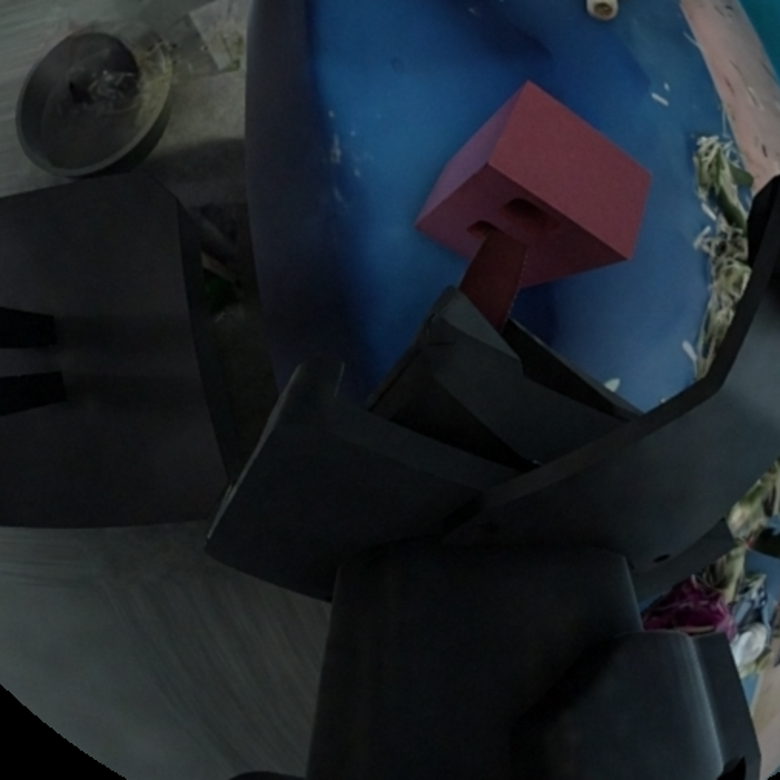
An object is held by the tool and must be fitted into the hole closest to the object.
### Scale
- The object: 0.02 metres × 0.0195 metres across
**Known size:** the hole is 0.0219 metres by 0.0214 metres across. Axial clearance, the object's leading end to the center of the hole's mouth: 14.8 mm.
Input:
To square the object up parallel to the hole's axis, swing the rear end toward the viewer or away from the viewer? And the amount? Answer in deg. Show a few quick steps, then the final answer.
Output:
If it were straight, the object would be seen about 66° from end-on
It's seen about 67° from end-on
Its rear end leans 67 - 66 = 1° away from the viewer, so its leading end points toward the viewer
=> 1° toward
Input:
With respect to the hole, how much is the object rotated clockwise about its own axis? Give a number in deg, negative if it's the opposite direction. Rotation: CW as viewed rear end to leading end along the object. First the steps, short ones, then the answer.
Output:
Across its leading end, its midline runs from [486, 234] to [525, 252]
Matched to the hole, that would run from [488, 233] to [522, 254]
So it's rolled about 14° anticlockwise
=> -14
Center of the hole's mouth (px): [528, 217]
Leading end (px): [505, 243]
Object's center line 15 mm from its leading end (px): [491, 278]
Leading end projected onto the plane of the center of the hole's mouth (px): [519, 212]
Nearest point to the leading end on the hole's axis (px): [515, 249]
